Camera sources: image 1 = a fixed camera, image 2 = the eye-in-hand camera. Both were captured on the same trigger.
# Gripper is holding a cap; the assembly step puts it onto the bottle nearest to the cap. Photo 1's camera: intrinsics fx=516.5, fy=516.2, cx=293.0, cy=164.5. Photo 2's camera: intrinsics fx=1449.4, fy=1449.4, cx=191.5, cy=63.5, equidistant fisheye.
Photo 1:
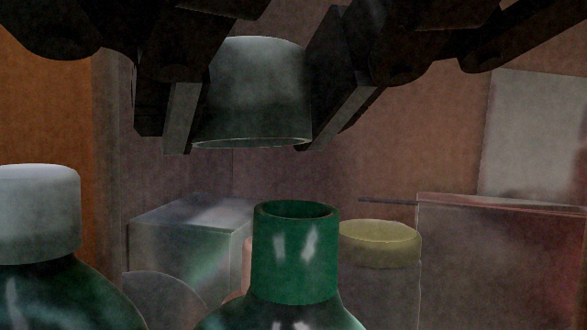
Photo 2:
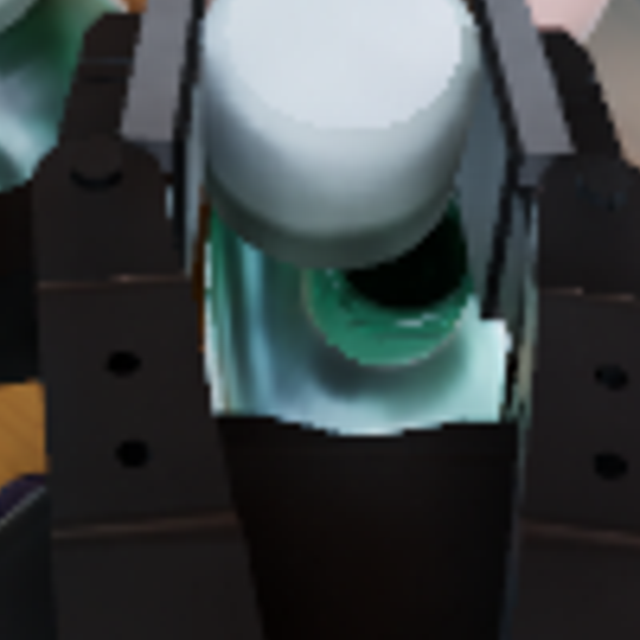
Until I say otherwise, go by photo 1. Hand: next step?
Tilt the cap's rear end 4 degrees right and 12 degrees to the near side, pivoting on its lower end. Move the cap 0.0122 m right. Then slide it straight on.
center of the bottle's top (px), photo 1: (296, 209)
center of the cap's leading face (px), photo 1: (251, 143)
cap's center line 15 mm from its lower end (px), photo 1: (248, 84)
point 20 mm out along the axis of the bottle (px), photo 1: (299, 131)
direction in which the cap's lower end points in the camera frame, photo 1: [0.04, 1.00, -0.04]
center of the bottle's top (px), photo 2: (403, 243)
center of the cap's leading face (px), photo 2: (328, 157)
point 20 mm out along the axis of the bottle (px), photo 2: (424, 191)
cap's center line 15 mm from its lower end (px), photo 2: (337, 83)
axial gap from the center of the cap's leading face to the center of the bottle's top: 0.0165 m
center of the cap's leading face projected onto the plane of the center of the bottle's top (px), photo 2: (318, 203)
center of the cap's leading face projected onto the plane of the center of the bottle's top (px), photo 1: (249, 206)
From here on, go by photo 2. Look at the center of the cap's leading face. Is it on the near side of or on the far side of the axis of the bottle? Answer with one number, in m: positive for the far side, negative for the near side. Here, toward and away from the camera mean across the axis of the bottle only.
0.0019
